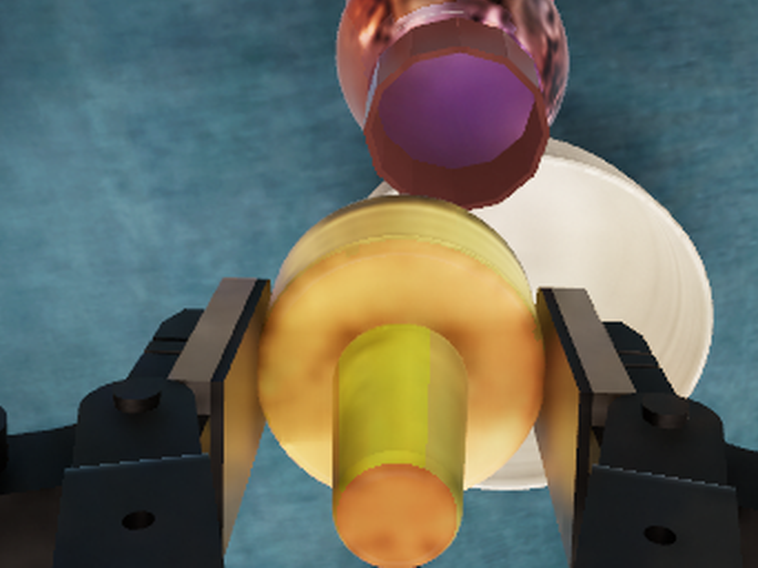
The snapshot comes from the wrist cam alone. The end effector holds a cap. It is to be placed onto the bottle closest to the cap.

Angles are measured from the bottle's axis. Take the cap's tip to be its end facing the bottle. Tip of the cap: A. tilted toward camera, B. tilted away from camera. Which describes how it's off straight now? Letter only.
B
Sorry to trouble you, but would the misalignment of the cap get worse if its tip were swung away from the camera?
Yes
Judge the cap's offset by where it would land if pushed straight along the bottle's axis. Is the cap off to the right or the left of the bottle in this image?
The left
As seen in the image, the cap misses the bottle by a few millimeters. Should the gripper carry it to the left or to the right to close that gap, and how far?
To the right, 10 mm
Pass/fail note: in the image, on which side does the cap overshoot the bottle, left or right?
Left
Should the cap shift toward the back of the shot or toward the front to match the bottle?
Toward the front
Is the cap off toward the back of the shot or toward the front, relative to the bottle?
Toward the back
